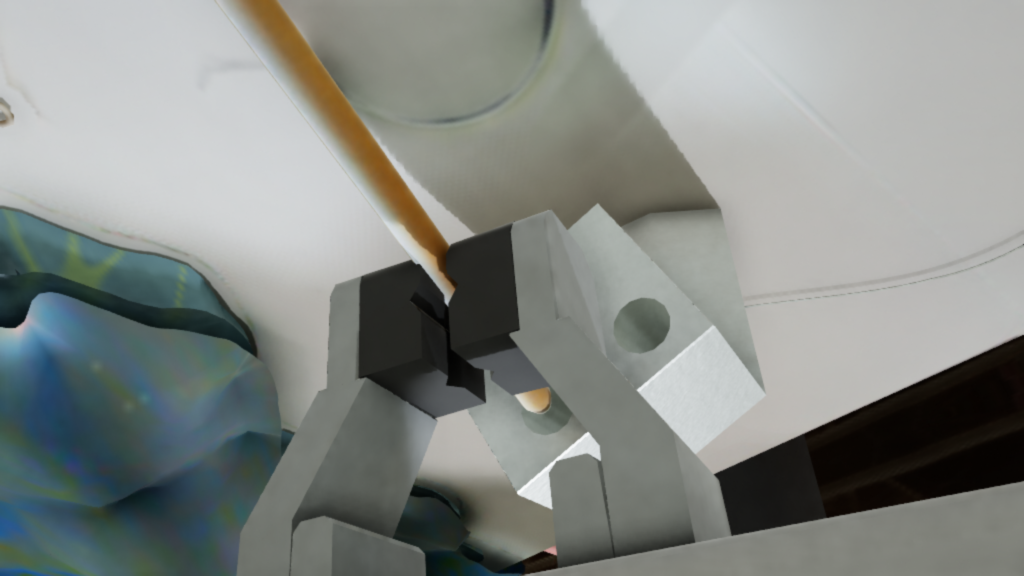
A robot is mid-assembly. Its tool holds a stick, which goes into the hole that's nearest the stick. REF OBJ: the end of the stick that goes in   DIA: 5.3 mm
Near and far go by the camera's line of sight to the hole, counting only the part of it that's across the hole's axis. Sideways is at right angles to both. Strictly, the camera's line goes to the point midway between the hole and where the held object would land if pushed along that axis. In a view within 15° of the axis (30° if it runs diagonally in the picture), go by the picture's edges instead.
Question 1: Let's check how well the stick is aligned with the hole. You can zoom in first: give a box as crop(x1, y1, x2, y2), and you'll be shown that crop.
crop(490, 360, 600, 470)
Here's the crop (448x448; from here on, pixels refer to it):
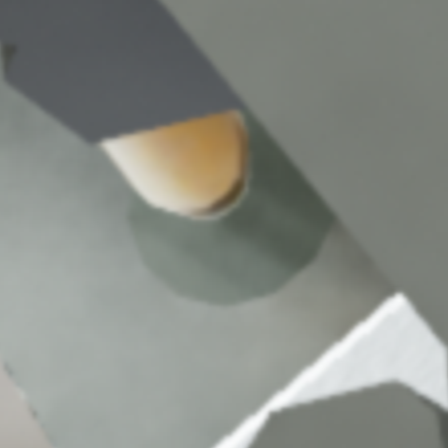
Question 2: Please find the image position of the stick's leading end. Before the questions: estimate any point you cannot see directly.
(213, 186)
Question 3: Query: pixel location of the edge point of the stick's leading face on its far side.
(177, 165)
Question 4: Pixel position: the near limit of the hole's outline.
(323, 246)
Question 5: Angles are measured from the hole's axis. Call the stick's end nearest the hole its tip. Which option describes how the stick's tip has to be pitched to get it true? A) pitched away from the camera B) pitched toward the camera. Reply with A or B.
A
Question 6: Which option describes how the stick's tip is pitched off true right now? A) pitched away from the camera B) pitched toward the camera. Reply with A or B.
B
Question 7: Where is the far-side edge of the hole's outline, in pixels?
(148, 132)
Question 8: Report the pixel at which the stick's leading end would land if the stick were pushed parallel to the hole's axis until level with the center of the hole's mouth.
(233, 200)
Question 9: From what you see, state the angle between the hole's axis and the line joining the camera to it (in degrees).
31°
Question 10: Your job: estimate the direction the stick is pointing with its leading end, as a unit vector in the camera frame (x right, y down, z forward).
[0.42, 0.64, 0.64]
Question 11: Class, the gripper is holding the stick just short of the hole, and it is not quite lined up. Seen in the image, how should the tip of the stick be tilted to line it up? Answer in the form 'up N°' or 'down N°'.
up 14°
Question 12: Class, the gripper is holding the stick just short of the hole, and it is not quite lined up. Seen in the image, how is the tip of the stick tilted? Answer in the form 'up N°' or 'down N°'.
down 14°
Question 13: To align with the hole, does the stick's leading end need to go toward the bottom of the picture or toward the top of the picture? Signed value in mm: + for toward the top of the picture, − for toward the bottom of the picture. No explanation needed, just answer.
0.4
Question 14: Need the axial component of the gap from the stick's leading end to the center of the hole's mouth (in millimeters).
1.9 mm
